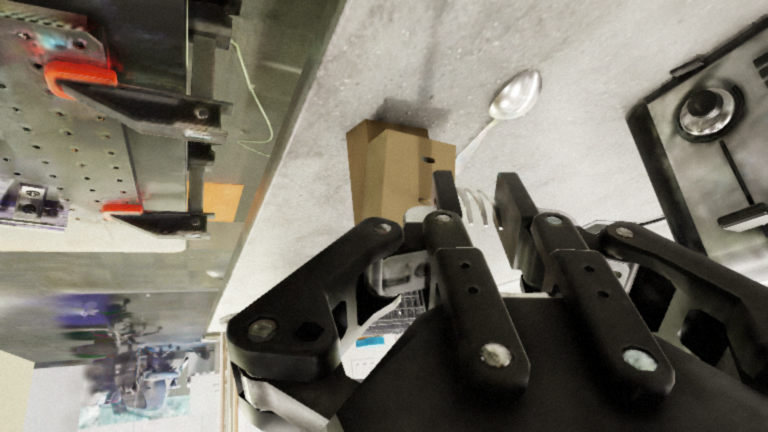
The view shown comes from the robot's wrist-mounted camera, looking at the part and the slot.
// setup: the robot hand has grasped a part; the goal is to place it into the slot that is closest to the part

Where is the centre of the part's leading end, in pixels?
[425, 203]
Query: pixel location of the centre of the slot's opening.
[425, 201]
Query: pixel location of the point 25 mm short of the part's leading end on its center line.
[429, 202]
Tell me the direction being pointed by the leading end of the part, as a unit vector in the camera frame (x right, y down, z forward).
[-0.02, 0.01, 1.00]
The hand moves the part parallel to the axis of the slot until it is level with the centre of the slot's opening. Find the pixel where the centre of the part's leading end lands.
[424, 204]
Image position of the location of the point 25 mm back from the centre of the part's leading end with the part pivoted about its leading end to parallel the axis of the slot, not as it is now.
[441, 198]
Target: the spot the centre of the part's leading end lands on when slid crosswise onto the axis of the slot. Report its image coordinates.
[426, 201]
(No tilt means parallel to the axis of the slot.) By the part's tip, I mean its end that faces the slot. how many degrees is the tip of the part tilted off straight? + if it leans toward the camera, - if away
-24°
